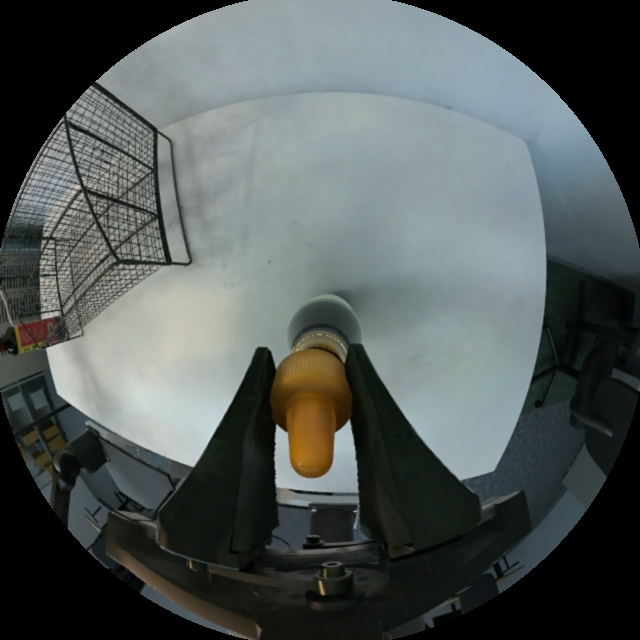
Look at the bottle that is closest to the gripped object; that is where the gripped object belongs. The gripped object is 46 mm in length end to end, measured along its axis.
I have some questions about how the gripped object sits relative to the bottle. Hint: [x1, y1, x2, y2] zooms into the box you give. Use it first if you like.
[220, 320, 440, 540]
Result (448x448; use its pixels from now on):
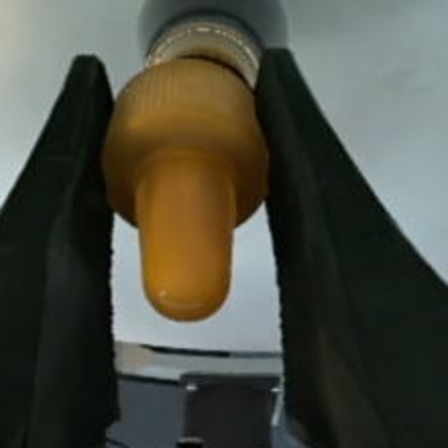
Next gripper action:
Swing the gripped object's tail end 7.0° left and 5.4° toward the camera, pivoting on its leading end. Move the gripped object 1.9 mm right and 1.9 mm toward the camera. Then guide it straight on.
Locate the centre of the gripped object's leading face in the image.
[185, 126]
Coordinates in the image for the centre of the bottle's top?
[198, 110]
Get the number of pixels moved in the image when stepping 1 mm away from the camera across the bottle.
4.2
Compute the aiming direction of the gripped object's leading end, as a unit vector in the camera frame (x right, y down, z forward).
[-0.04, -0.27, 0.96]
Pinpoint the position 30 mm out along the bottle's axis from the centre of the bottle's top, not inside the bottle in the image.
[183, 184]
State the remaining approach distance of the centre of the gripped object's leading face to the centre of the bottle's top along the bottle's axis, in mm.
5.0 mm
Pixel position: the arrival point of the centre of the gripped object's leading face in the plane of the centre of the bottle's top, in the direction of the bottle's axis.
[187, 116]
